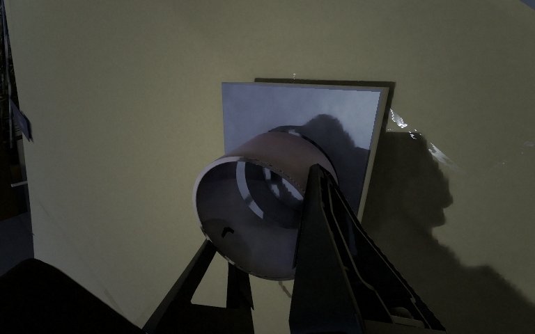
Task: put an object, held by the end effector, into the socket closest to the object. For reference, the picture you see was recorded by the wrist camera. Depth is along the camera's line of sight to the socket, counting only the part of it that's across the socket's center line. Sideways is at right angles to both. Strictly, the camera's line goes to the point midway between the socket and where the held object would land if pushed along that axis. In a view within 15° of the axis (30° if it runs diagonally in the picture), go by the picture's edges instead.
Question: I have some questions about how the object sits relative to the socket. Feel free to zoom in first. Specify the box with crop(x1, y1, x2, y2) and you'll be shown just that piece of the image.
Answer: crop(170, 80, 360, 270)
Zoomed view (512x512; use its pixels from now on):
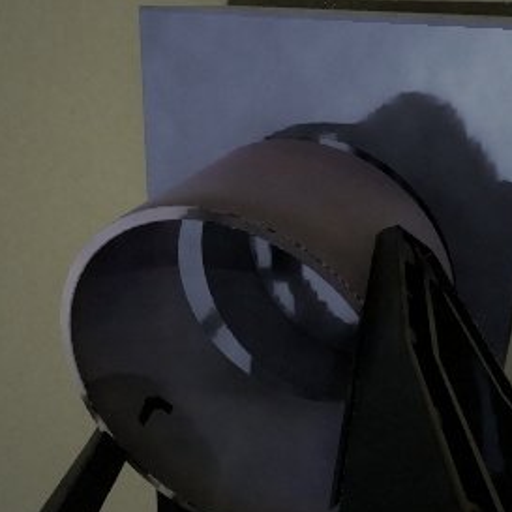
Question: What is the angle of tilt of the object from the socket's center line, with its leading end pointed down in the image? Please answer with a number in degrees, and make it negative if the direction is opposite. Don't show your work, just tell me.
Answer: -7
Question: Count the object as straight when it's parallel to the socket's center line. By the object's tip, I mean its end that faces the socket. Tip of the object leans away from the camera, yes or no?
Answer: Yes
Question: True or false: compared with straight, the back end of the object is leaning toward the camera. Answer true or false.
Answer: true
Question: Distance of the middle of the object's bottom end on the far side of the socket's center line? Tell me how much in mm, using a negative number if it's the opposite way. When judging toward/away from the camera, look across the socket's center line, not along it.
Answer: -4.2
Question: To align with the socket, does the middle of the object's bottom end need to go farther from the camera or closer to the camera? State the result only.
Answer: farther
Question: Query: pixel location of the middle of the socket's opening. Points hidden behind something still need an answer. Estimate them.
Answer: (314, 275)
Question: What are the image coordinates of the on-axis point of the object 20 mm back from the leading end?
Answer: (270, 322)
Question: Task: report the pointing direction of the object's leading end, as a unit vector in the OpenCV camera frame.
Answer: [0.41, -0.39, 0.83]
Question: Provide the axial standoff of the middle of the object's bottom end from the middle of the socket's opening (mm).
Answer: 14.4
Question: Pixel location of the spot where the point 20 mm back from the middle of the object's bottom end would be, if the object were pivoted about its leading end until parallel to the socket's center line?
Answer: (262, 315)
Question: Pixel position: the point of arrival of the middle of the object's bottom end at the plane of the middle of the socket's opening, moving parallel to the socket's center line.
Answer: (322, 266)
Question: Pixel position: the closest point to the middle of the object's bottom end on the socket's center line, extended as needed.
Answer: (291, 294)
